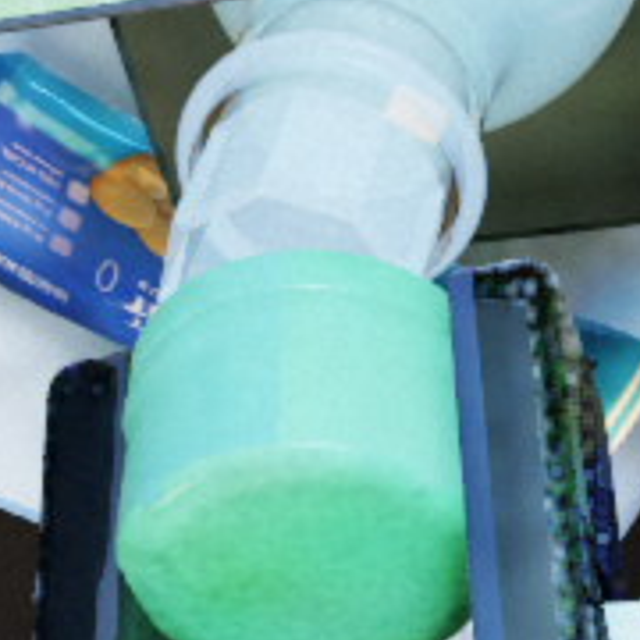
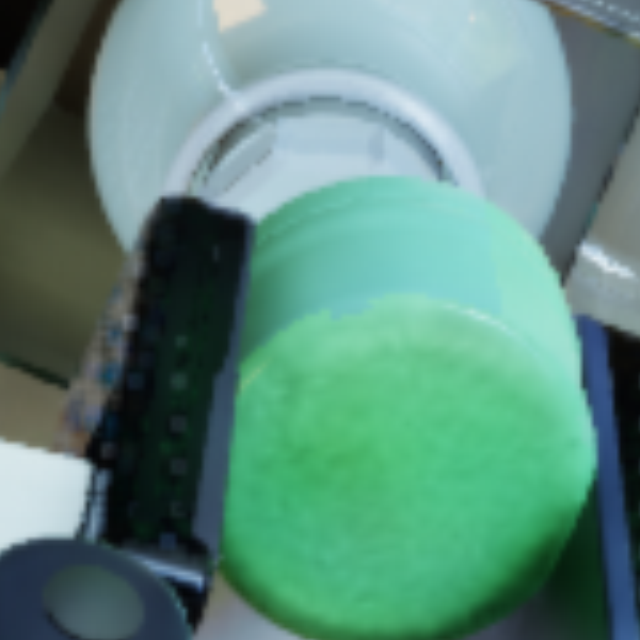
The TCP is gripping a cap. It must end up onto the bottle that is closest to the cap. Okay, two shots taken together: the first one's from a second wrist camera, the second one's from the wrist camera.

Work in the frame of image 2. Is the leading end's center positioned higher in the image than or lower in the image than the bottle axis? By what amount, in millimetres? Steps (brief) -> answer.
Leading end at (381, 350), bottle at (318, 287)
Gap along the axis ≈ 12.2 mm
Pushed straight on, it lands at (380, 305)
Its miss has a component of 19.6 px down in the image
Scale that way ≈ 13.57 px/mm
Offset = 19.6 / 13.57 = 1.4 mm
Answer: Lower, 1.4 mm
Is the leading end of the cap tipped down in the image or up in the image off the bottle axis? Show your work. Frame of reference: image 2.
Leading end at (381, 350)
10 mm back along its center line: (389, 423)
If it were straight, that would be at (382, 392)
The difference has a component of 31.8 px down in the image
At about 15.41 px/mm, that's 31.8 / 15.41 = 2.1 mm
Its rear end leans asin(2.1 / 10) = 12° that way, so its leading end points up in the image
Answer: Up
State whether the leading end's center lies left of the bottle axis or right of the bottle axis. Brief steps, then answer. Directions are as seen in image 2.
Leading end at (381, 350), bottle at (318, 287)
Gap along the axis ≈ 12.2 mm
Pushed straight on, it lands at (380, 305)
Its miss has a component of 62.5 px right
Scale that way ≈ 13.83 px/mm
Offset = 62.5 / 13.83 = 4.5 mm
Answer: Right
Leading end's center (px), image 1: (312, 382)
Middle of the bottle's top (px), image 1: (286, 295)
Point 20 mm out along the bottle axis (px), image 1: (227, 463)
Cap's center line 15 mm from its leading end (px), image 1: (306, 547)
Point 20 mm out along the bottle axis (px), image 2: (311, 363)
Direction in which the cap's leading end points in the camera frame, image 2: [-0.14, -0.26, 0.95]
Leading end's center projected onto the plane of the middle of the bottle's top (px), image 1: (343, 284)
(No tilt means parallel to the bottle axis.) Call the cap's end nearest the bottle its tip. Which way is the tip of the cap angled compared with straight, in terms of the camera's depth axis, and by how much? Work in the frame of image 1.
Toward the camera, 5°
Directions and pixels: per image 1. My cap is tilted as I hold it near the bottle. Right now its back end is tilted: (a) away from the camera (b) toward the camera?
a
